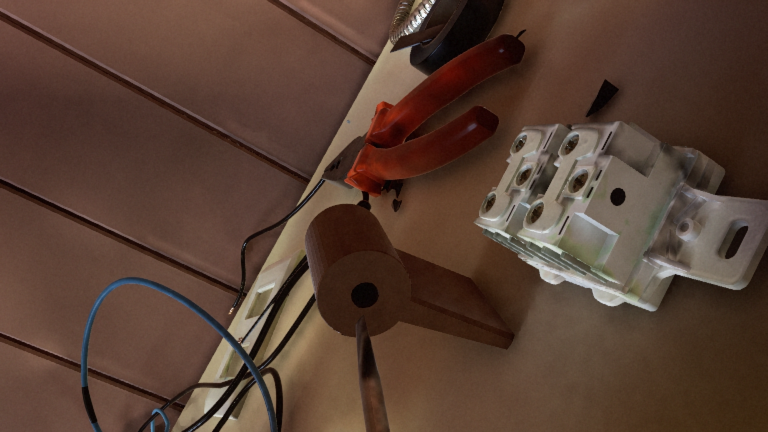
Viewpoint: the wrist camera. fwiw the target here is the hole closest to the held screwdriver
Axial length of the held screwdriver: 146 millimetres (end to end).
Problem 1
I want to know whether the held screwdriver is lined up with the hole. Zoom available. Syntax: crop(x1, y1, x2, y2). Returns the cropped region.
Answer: crop(280, 222, 490, 432)
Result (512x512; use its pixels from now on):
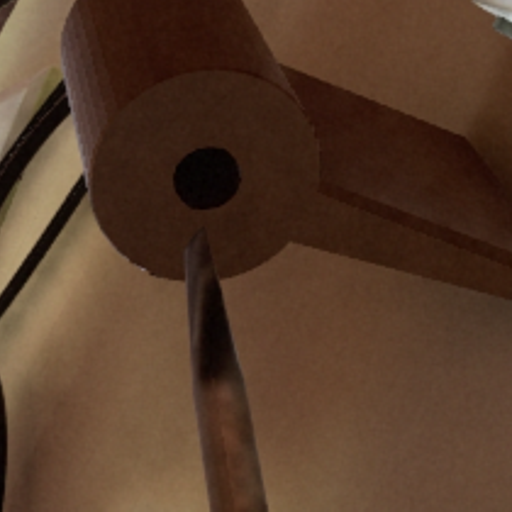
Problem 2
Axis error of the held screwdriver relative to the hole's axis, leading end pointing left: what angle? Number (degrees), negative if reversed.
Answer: -7
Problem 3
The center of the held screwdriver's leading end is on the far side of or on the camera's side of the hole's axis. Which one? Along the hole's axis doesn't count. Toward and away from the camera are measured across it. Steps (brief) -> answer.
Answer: Leading end at (194,239), hole at (207,178)
Gap along the axis ≈ 24.1 mm
Pushed straight in, it lands at (161,141)
Its miss has a component of 50.9 px towards the camera
Scale that way ≈ 7.98 px/mm
Offset = 50.9 / 7.98 = 6.4 mm
Final answer: camera's side
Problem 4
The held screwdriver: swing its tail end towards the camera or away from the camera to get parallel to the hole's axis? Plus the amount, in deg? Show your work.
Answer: If it were straight, the held screwdriver would be seen about 29° from end-on
It's seen about 45° from end-on
Its tail end leans 45 - 29 = 16° away from the camera, so its leading end points towards the camera
Final answer: towards, 16 degrees
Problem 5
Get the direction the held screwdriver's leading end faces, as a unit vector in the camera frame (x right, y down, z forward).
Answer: [-0.15, -0.57, 0.81]
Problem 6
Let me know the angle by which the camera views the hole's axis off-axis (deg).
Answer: 27 degrees
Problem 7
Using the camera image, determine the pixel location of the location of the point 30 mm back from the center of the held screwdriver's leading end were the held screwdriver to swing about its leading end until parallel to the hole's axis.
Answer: (250,409)
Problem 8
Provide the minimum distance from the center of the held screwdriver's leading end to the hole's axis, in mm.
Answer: 7.3 mm
